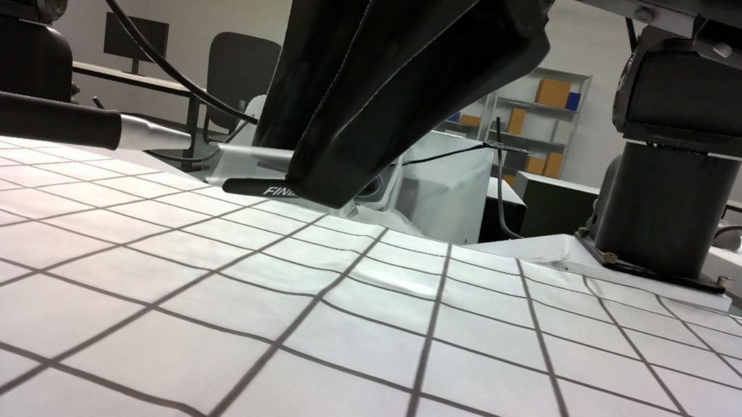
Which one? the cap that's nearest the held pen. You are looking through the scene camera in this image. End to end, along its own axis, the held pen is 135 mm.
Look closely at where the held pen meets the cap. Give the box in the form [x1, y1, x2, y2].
[50, 50, 250, 250]
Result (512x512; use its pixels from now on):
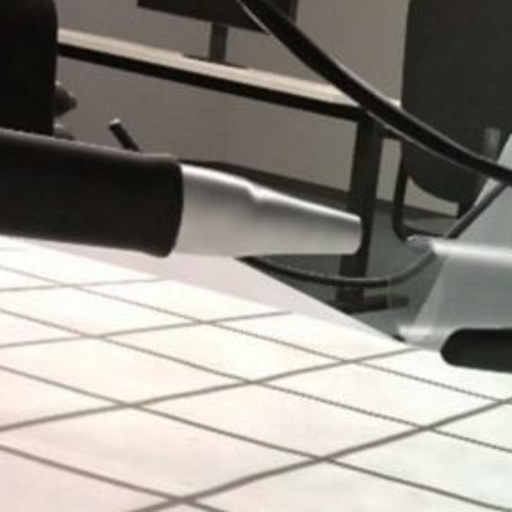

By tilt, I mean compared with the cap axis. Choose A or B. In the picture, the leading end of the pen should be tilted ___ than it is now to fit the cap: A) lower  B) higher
B

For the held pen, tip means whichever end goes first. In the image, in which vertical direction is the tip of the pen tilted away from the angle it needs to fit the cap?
Down

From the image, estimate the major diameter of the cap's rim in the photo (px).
99

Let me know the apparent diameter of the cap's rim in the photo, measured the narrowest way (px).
52

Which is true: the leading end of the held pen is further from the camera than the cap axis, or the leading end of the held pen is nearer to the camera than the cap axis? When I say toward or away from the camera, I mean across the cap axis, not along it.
Further

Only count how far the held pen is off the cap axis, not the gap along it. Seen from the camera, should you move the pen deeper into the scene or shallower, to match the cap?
Shallower

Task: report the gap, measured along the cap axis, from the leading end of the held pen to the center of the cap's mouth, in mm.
2.2

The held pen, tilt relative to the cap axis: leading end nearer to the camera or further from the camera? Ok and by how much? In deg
10° nearer

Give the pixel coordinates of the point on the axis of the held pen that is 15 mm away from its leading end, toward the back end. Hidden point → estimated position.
[175, 208]

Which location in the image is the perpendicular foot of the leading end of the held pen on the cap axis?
[391, 288]

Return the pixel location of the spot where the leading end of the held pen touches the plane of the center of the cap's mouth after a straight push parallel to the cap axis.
[380, 237]

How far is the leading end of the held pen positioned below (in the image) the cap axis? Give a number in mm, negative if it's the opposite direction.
-4.6

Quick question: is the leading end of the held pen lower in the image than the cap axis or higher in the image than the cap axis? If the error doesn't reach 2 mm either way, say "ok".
Higher

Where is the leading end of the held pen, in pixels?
[357, 234]

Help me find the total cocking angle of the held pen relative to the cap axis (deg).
10
